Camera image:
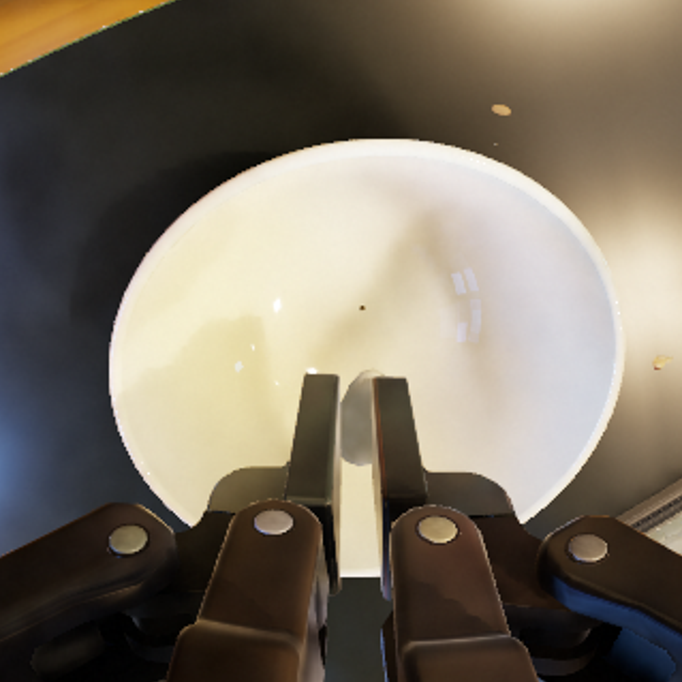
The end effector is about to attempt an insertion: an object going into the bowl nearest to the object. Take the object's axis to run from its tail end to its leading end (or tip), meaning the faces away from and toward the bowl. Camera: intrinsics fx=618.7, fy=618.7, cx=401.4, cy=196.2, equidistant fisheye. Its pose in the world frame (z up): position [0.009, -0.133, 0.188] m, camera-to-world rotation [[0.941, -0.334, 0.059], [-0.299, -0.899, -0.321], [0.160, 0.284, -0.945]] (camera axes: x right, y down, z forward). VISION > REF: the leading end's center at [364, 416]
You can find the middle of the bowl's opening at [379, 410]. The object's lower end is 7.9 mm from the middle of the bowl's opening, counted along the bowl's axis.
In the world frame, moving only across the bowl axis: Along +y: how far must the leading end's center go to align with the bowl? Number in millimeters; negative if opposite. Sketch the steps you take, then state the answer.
Move right ≈ 3.2 mm, along [0.99, -0.17, 0.00]
Move farther from the camera ≈ 5.2 mm, along [-0.17, -0.99, 0.00]
y: 3.2 × -0.17 + 5.2 × -0.99 = -5.7 mm
Answer: -5.7
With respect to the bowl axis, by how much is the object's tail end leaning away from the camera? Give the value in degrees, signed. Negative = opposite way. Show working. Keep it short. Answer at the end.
If it were straight, the object would be seen about 37° from end-on
It's seen about 22° from end-on
Its tail end leans 37 - 22 = 15° closer to the camera, so its leading end points farther from the camera
Answer: -15
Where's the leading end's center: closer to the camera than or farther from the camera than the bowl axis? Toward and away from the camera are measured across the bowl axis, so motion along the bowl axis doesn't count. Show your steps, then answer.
Leading end at [364, 416], bowl at [379, 410]
Gap along the axis ≈ 7.9 mm
Pushed straight in, it lands at [360, 394]
Its miss has a component of 19.9 px closer to the camera
Scale that way ≈ 3.81 px/mm
Offset = 19.9 / 3.81 = 5.2 mm
Answer: closer
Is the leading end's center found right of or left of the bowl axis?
left
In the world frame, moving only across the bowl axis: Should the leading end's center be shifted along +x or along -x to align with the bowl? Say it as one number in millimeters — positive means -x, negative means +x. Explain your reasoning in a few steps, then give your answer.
Move right ≈ 3.2 mm, along [0.99, -0.17, 0.00]
Move farther from the camera ≈ 5.2 mm, along [-0.17, -0.99, 0.00]
x: 3.2 × 0.99 + 5.2 × -0.17 = 2.3 mm
Answer: -2.3
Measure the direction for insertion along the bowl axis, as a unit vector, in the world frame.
[0.00, 0.00, -1.00]
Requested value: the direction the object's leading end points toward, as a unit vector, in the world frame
[-0.08, -0.26, -0.96]
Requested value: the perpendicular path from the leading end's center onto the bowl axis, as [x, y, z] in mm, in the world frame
[2.2, -5.7, 0.0]
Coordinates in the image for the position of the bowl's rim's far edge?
[411, 566]
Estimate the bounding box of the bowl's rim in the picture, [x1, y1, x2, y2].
[120, 158, 616, 572]
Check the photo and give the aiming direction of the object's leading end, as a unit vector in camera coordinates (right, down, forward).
[-0.15, -0.01, 0.99]
